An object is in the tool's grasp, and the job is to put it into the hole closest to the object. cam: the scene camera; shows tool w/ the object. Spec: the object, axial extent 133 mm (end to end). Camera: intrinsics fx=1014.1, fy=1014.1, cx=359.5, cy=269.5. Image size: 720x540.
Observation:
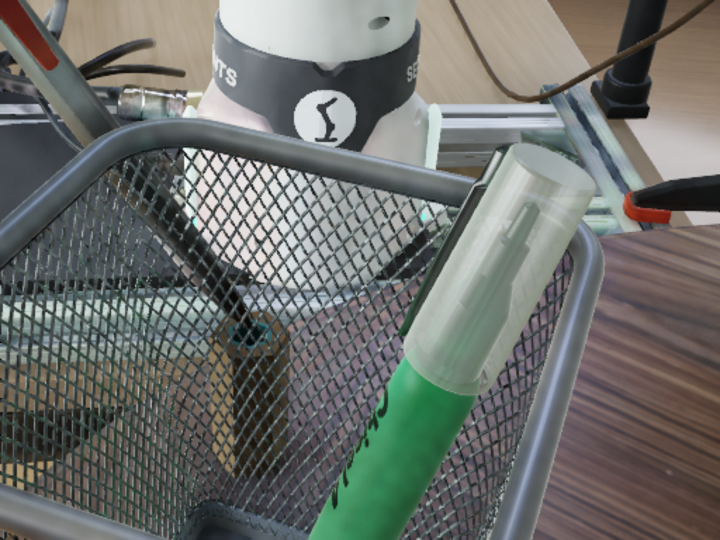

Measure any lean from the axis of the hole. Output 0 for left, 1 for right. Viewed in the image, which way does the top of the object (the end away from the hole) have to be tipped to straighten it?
1
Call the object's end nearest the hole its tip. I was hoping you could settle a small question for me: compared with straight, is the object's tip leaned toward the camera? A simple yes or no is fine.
No
